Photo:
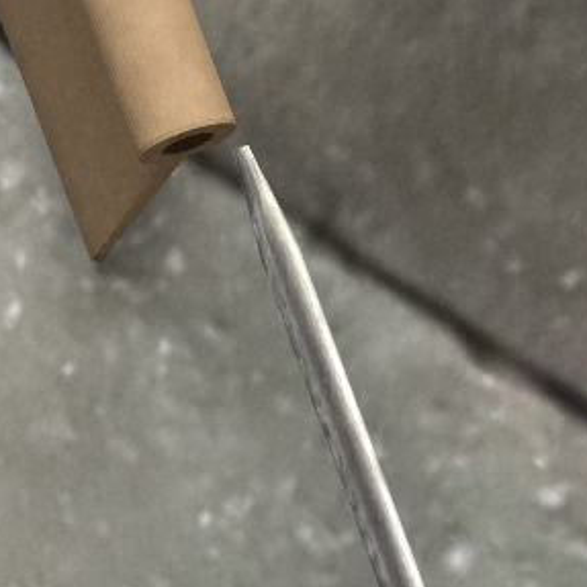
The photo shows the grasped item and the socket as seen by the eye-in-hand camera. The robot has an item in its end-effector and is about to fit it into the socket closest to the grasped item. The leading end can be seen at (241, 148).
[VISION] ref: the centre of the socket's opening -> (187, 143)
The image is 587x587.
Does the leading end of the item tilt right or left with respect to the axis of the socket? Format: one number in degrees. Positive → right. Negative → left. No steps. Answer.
0
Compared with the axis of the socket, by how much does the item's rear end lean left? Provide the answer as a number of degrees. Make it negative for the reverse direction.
0
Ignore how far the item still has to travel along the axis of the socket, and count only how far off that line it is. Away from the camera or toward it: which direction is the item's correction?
Toward the camera.
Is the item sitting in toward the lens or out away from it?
out
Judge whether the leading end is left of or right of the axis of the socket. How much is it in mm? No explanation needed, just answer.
Right, 5.7 mm
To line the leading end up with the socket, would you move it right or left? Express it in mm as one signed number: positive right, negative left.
-5.7
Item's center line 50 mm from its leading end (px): (382, 533)
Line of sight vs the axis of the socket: 77°
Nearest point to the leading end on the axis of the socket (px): (190, 151)
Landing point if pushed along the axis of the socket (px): (238, 142)
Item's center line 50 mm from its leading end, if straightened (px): (384, 532)
